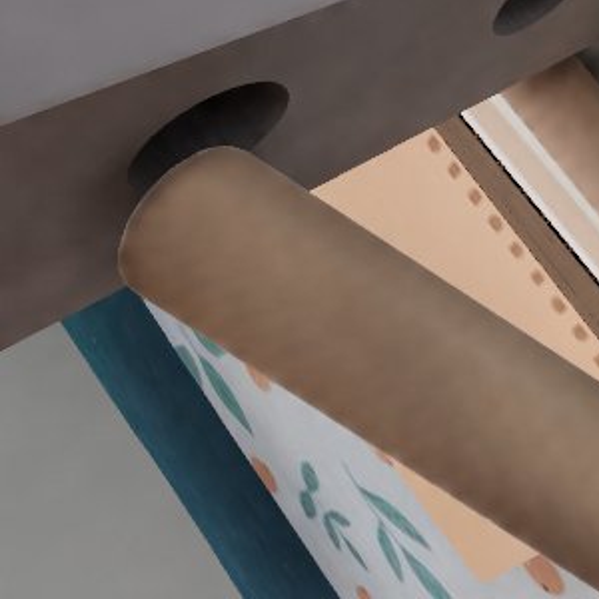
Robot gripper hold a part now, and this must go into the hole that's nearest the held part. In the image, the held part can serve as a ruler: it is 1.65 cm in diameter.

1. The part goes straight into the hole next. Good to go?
No. Swing the part's rear end 19° left and 2° to the near side, pivoting on its leading end. Move the part 0.73 cm right and 0.11 cm to the far side. Then push it straight in.
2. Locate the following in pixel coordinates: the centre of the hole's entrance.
(212, 137)
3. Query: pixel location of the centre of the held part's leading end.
(156, 196)
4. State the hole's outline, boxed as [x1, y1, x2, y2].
[127, 81, 289, 192]
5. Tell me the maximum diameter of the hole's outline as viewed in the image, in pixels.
184 px
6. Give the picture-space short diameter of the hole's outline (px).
68 px
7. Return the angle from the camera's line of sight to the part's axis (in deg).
71°
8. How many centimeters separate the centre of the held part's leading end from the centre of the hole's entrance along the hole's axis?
0.27 cm
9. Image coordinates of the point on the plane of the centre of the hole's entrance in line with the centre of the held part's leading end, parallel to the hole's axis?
(141, 175)
